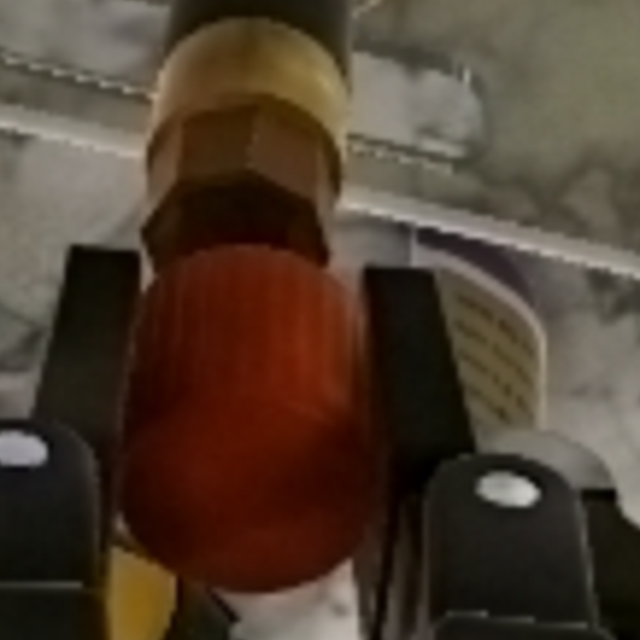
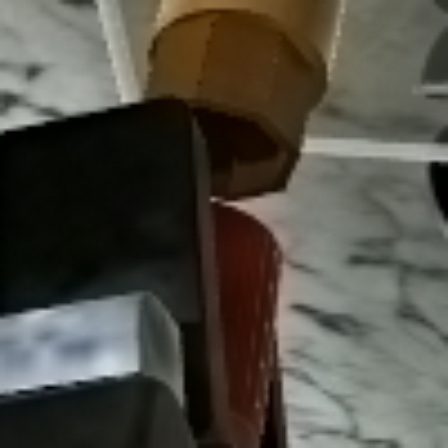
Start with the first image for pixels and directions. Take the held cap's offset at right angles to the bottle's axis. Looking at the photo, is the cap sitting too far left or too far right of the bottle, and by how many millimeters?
Too far right, 2 mm
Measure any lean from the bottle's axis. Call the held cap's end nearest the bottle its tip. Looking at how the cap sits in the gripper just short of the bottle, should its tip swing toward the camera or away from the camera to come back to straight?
Its tip should swing 8° toward the camera.
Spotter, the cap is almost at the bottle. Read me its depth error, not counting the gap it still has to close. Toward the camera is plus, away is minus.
-3 mm
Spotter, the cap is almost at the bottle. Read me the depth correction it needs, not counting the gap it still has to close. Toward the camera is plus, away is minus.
+3 mm
